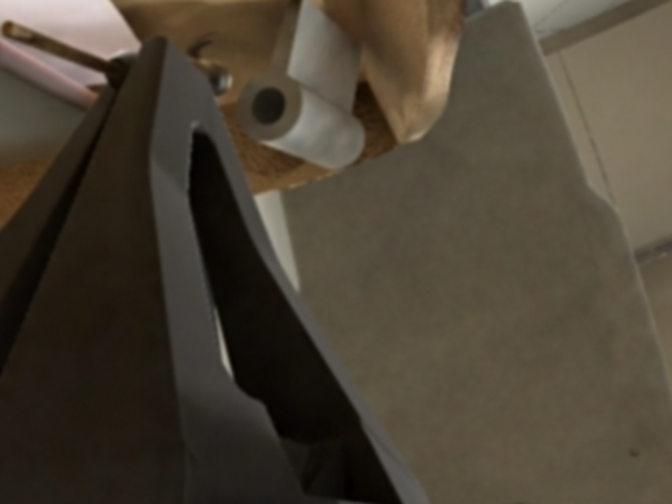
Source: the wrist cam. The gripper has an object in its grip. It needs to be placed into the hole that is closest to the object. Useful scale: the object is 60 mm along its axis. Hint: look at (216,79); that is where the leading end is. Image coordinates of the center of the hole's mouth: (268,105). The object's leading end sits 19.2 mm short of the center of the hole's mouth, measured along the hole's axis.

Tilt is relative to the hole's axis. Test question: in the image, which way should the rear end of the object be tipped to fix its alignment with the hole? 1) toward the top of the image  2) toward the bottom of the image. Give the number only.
1
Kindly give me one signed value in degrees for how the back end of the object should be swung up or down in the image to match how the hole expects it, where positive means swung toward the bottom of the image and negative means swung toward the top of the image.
-8°
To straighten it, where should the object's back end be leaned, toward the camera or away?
It should be leaned away from the camera.
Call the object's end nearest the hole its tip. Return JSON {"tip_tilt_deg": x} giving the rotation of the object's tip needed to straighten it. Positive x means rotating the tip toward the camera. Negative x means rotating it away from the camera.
{"tip_tilt_deg": 8}
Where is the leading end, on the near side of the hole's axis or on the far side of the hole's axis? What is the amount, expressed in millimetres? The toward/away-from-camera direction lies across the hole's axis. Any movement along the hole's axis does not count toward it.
2.2 mm to the far side
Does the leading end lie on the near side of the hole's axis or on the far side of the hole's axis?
Far side
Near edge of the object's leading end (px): (231,87)
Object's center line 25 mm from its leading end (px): (148,68)
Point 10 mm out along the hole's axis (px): (247,95)
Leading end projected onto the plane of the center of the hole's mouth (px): (259,101)
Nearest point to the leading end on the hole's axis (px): (225,84)
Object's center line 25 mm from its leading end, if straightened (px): (142,41)
